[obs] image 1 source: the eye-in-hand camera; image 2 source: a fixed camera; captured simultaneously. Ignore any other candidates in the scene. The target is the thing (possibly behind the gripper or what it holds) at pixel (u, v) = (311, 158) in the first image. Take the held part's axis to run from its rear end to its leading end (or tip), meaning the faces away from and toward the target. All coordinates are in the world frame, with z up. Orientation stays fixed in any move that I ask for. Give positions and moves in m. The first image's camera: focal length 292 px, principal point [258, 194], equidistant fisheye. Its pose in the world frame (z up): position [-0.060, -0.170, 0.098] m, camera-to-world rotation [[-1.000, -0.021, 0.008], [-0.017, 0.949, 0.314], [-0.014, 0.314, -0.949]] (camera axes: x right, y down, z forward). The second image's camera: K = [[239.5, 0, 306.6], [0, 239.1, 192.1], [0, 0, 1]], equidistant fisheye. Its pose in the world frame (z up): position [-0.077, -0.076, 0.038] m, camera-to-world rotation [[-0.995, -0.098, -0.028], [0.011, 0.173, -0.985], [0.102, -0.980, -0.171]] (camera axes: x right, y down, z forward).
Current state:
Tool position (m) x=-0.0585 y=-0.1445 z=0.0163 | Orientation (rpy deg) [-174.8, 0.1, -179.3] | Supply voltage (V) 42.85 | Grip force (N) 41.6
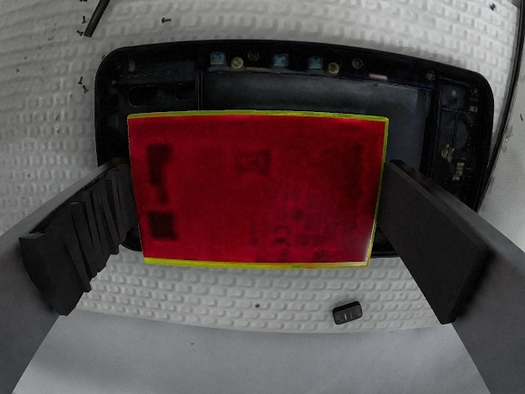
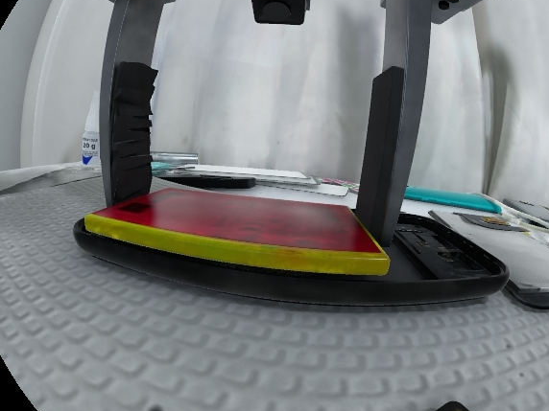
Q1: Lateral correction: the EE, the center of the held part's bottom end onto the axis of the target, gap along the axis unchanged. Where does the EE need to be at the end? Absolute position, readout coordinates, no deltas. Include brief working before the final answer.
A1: Now at x=-0.0585 y=-0.1445 z=0.0163
Move by x=-0.0163 y=-0.0107 z=0.0000
x: -0.0585 - 0.0163 = -0.0748
y: -0.1445 - 0.0107 = -0.1552
z: 0.0163 + 0.0000 = 0.0163
Final answer: x=-0.0748 y=-0.1552 z=0.0163
